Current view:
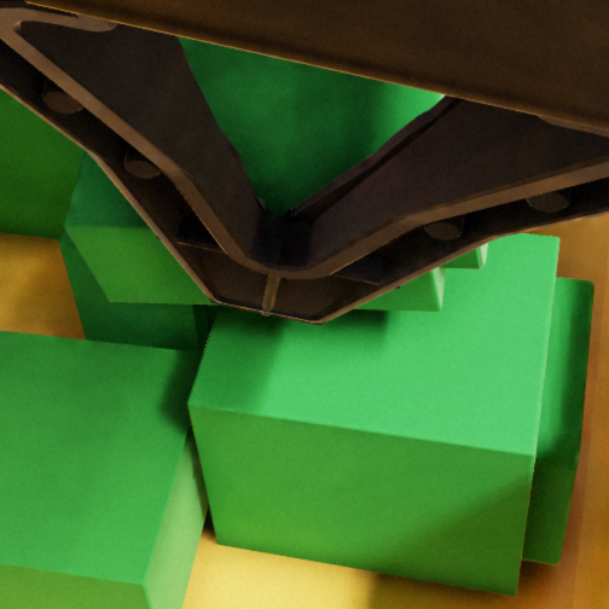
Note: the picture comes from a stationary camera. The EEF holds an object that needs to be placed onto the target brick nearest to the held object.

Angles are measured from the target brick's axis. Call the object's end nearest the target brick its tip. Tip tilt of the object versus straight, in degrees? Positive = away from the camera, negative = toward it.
+8°

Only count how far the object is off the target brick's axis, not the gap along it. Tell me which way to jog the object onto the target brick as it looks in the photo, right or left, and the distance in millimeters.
Right, 9.6 millimeters

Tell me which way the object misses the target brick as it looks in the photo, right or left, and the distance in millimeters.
Left, 9.6 millimeters

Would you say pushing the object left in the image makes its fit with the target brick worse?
Yes

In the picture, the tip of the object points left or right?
right

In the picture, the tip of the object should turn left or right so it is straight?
left

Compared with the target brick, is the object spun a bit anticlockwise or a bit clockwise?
anticlockwise

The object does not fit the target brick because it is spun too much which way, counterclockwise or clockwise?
counterclockwise

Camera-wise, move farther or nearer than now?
Nearer

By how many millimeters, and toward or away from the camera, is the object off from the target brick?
12.1 mm away from the camera.

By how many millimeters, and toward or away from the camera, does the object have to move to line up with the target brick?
12.1 mm toward the camera.
